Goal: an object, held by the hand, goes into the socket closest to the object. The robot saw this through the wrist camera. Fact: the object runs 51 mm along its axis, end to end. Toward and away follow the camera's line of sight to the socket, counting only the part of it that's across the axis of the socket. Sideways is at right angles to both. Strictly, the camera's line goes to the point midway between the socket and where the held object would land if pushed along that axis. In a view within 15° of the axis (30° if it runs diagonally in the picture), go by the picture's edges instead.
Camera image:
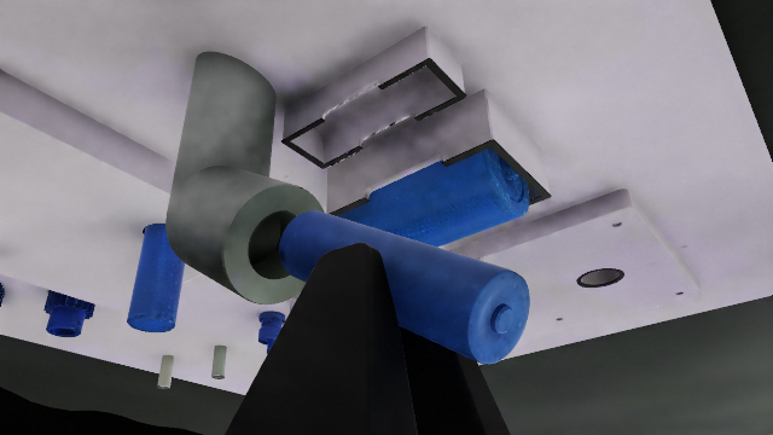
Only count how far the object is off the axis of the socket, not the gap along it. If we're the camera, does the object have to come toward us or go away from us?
away from us
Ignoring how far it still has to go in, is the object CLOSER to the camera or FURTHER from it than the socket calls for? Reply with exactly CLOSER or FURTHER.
CLOSER
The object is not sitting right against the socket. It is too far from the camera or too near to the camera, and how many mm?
Too near to the camera, by 2.1 mm.
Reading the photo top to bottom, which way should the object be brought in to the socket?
Toward the bottom
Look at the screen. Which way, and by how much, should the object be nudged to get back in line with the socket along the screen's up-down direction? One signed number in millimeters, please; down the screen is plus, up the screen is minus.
+2.6 mm
